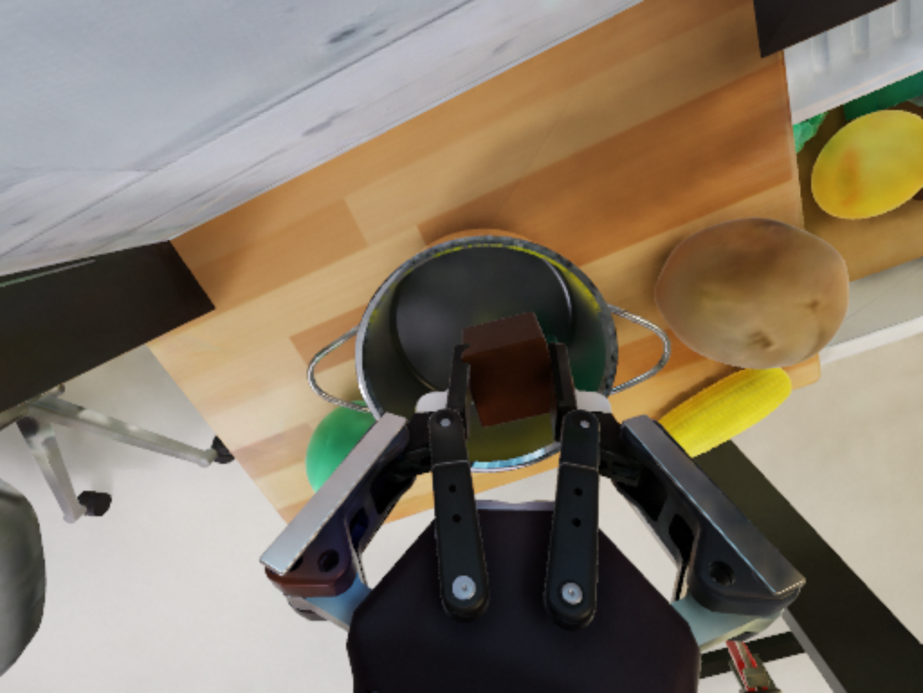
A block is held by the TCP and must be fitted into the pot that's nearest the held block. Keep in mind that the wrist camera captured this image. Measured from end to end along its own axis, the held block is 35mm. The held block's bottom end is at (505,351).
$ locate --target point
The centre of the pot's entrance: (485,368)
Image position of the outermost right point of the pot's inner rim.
(611,352)
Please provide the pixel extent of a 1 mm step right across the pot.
2.0
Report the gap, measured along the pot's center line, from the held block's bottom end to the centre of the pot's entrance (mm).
0.7
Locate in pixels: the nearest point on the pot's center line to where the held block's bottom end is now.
(485,369)
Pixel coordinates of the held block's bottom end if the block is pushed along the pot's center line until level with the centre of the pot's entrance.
(505,350)
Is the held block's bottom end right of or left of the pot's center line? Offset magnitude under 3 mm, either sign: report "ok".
right
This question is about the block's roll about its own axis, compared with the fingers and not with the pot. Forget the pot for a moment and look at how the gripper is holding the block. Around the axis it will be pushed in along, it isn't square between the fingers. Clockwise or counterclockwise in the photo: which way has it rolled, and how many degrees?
counterclockwise, 13 degrees
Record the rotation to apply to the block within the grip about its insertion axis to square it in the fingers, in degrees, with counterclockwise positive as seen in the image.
-13°
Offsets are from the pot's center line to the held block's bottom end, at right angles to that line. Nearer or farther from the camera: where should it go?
farther
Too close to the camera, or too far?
Too close.
